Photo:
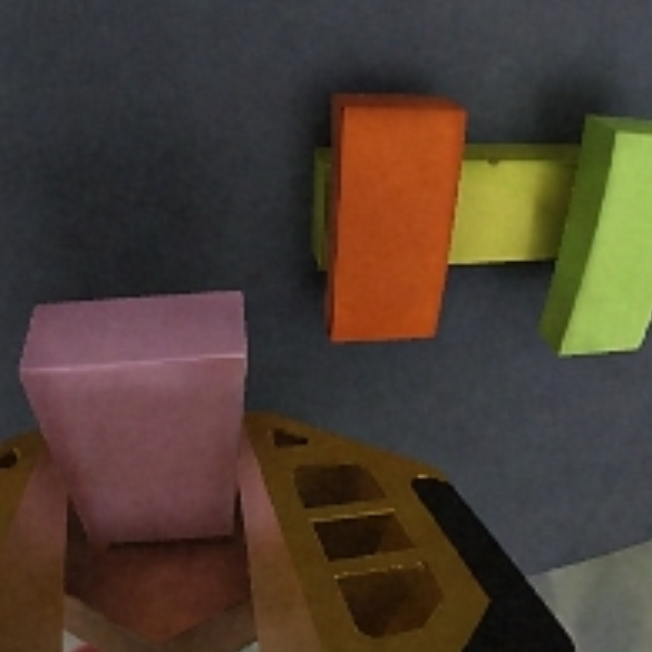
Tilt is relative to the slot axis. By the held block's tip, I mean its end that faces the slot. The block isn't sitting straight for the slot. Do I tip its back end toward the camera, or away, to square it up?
Away
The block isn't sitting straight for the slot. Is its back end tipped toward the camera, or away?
Toward
